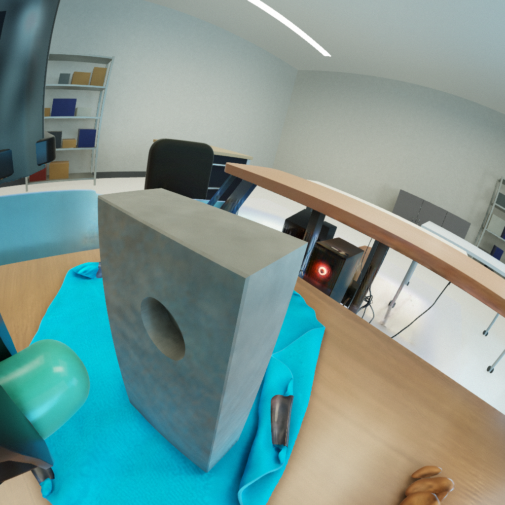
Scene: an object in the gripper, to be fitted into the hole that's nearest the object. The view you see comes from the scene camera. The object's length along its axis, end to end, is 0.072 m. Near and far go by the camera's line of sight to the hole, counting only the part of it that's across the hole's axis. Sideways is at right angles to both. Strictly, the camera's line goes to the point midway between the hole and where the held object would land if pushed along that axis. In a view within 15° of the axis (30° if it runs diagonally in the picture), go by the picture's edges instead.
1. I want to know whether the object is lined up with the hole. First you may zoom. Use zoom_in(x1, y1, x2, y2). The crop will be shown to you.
zoom_in(0, 200, 260, 460)
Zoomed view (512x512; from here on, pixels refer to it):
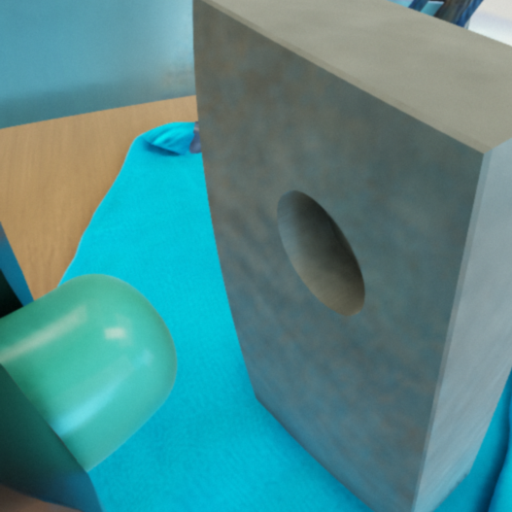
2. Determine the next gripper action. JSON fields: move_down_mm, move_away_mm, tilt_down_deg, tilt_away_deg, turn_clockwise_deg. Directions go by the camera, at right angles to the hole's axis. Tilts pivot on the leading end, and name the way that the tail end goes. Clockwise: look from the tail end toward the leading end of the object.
{"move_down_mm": 1.5, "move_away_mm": -1.8, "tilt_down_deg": 2, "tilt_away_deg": -9, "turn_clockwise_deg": 0}
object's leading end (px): (166, 324)
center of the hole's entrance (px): (317, 255)
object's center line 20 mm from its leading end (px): (56, 374)
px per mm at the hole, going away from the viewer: 2.5
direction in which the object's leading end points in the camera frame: [0.66, -0.28, 0.69]
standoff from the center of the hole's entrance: 0.028 m
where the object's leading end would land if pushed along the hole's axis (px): (308, 249)
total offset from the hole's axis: 0.002 m
